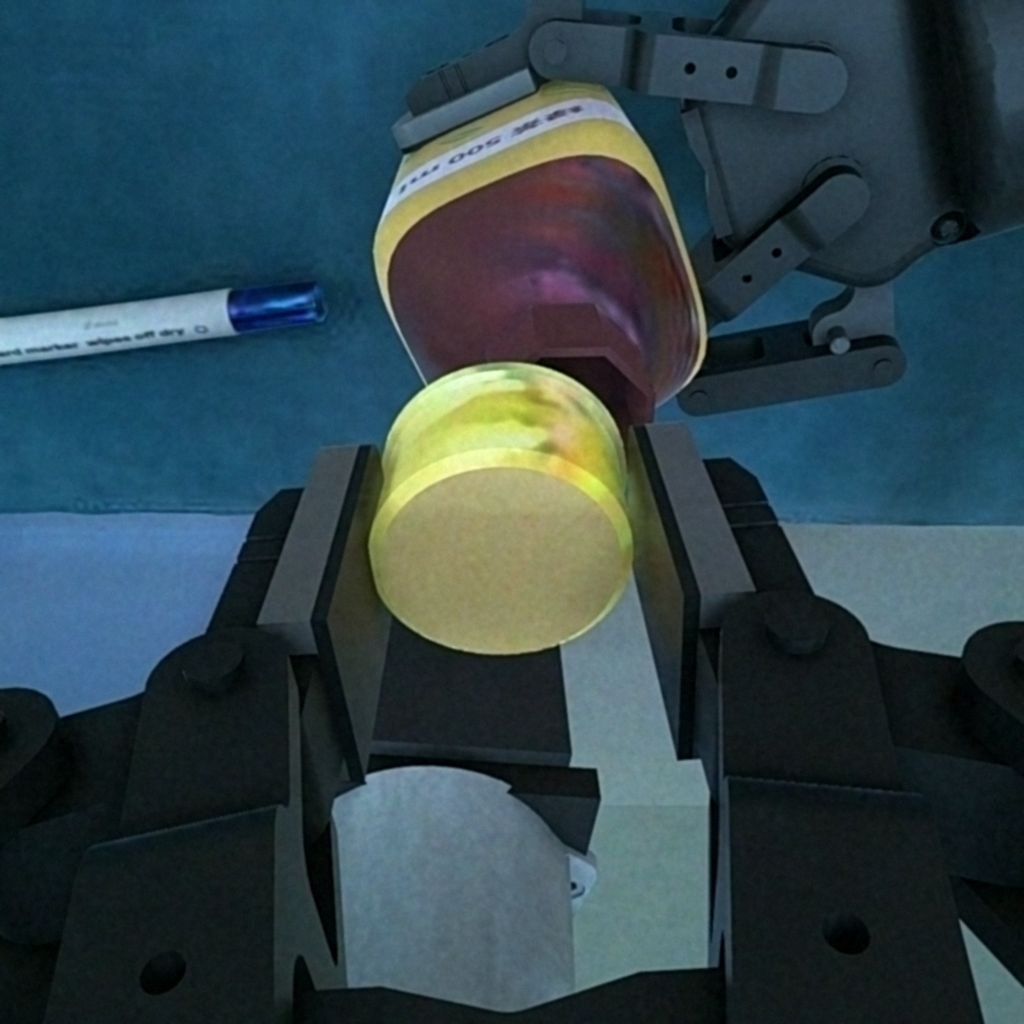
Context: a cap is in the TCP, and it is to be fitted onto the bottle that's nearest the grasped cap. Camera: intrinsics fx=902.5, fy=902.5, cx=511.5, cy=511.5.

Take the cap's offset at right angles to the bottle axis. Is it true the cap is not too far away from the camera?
Yes
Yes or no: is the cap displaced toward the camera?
Yes
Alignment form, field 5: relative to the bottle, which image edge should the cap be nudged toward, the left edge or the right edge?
Right edge
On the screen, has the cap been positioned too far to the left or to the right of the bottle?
It has been positioned too far to the left.
